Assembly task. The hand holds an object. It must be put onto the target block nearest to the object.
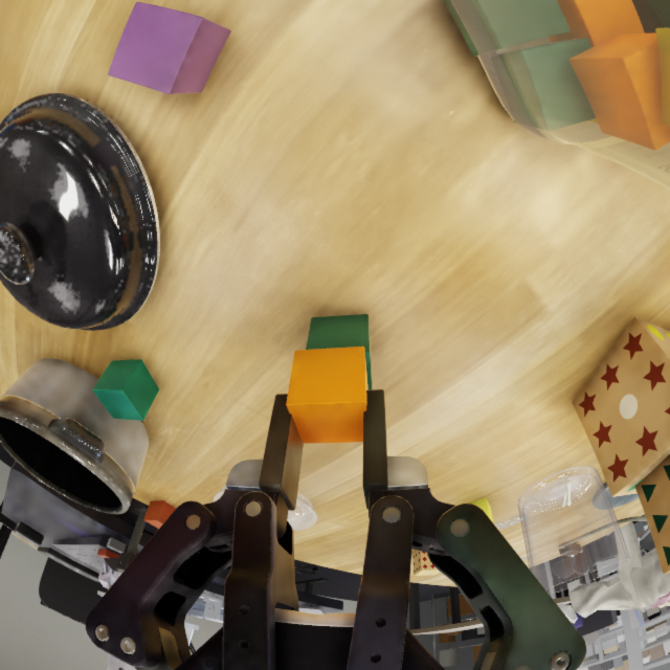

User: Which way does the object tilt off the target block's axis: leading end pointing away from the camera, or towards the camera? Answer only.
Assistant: towards

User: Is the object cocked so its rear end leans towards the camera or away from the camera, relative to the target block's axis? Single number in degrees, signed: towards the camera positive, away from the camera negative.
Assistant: -5

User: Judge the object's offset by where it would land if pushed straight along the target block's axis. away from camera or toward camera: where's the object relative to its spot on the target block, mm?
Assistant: toward camera, 4.5 mm

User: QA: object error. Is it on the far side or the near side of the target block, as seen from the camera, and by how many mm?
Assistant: Near side, 4.5 mm

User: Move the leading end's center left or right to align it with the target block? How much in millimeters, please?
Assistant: right, 2.9 mm

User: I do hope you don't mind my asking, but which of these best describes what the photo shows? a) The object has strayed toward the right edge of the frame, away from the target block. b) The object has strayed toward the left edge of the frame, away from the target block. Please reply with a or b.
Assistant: b

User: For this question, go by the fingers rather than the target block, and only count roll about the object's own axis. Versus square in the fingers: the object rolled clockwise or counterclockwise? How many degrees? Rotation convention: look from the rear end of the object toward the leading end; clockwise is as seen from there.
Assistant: 0 deg
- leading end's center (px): [333, 370]
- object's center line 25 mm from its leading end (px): [330, 424]
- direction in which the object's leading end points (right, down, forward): [0.04, -0.68, 0.73]
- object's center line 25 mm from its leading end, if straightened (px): [329, 420]
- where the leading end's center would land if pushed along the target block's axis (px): [333, 368]
